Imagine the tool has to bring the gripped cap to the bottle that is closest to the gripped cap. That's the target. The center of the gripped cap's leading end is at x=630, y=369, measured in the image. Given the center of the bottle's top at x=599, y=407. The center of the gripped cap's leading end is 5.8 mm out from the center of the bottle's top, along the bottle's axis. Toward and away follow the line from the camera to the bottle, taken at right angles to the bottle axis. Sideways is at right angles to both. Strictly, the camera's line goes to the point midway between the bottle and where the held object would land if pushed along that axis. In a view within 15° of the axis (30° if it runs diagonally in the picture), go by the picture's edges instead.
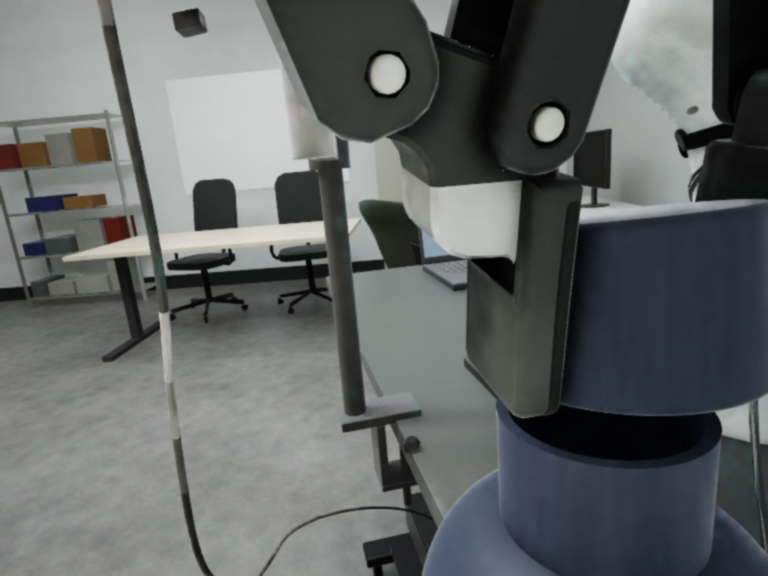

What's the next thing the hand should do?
Swing the gripped cap's tail end 4° right and 5° towards the camera, pivoting on its bottom. Shift the gripped cap 4.8 mm left and 4.7 mm towards the camera. Then slide it straight on.
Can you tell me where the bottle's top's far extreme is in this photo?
x=603, y=367
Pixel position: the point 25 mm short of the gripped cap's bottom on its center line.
x=623, y=231
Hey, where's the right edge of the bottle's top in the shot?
x=722, y=422
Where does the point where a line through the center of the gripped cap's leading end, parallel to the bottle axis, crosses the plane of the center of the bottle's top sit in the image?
x=629, y=399
